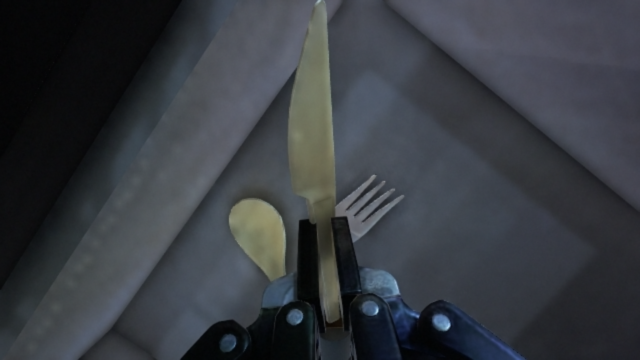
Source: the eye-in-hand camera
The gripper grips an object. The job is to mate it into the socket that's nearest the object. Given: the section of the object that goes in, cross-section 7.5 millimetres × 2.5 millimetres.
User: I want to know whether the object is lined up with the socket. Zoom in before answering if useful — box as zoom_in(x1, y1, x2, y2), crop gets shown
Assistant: zoom_in(290, 260, 390, 360)
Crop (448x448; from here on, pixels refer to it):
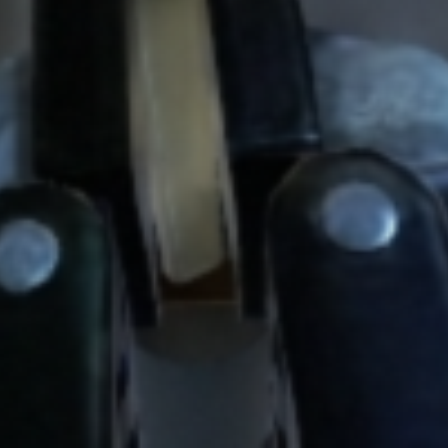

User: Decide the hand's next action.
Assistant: Twist the object 25.7 degrees clockwise, as seen from its back end. Then slide it straight in.

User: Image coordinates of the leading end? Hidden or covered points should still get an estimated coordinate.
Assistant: [193, 269]

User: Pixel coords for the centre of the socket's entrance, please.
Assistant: [193, 279]

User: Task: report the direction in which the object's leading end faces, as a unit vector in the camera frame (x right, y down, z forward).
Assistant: [0.07, 0.81, 0.59]

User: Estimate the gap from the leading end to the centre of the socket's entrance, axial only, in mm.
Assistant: 2.1 mm

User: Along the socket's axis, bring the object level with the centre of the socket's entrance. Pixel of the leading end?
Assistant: [194, 278]

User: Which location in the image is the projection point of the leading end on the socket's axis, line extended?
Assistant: [192, 269]
